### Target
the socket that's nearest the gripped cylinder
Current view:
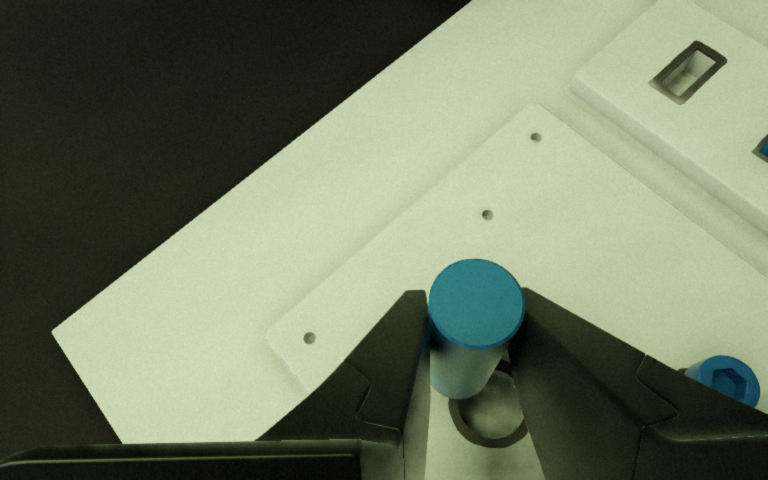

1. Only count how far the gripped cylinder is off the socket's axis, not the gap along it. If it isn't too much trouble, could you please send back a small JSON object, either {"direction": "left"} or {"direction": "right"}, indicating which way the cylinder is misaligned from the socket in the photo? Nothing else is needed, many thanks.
{"direction": "left"}
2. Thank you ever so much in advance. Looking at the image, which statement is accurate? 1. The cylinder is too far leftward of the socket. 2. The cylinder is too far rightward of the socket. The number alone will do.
1
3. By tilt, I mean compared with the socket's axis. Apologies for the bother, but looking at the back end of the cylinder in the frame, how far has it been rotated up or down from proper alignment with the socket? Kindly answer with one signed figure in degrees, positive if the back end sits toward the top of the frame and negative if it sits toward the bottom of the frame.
+3°
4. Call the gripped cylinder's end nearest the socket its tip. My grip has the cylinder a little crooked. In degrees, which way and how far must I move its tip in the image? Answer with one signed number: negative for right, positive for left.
-2°
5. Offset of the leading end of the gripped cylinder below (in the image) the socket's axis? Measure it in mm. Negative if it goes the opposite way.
-8.1
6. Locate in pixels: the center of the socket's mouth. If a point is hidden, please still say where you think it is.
x=491, y=402
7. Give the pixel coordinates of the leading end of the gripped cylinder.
x=456, y=366
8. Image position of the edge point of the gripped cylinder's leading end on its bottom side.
x=458, y=399
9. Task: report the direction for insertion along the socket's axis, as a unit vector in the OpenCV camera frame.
[0.08, 0.38, 0.92]
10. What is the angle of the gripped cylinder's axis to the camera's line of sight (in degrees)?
13°
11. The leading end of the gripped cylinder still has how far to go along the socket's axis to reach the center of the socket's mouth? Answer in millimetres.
Can't tell exactly when looking along the axis: about 0 to 16 mm. A look from the side would settle it.
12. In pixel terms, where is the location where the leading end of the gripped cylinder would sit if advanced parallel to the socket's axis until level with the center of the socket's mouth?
x=455, y=370
